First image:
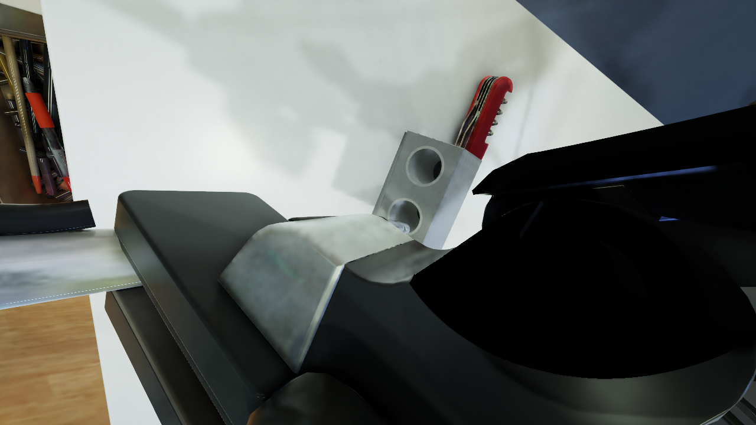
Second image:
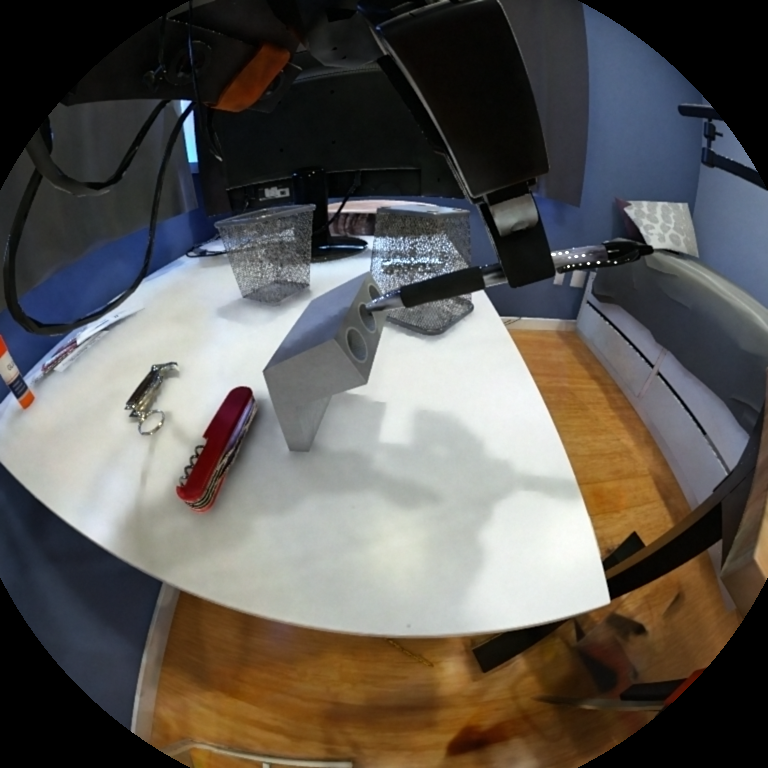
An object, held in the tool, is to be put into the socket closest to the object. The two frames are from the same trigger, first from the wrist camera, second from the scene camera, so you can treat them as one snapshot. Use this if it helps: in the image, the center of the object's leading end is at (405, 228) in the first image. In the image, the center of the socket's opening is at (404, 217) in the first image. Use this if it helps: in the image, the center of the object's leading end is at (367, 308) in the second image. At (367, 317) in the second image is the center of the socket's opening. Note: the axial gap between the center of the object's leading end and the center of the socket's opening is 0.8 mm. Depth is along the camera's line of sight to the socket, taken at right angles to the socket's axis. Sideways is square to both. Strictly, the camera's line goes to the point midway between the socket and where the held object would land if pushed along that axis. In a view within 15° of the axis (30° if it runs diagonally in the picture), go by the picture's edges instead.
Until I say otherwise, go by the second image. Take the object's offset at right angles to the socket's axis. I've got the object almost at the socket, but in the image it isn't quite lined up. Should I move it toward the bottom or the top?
bottom

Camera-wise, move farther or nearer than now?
Nearer

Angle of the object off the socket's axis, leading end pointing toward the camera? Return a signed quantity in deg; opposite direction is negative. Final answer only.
1
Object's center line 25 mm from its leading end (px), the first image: (369, 232)
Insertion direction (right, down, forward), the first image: [0.51, -0.06, 0.86]
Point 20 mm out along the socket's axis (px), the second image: (403, 302)
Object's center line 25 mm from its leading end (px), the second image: (415, 294)
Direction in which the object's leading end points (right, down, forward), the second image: [-0.91, 0.17, 0.38]
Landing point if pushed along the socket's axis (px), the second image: (366, 308)
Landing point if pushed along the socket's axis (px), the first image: (406, 228)
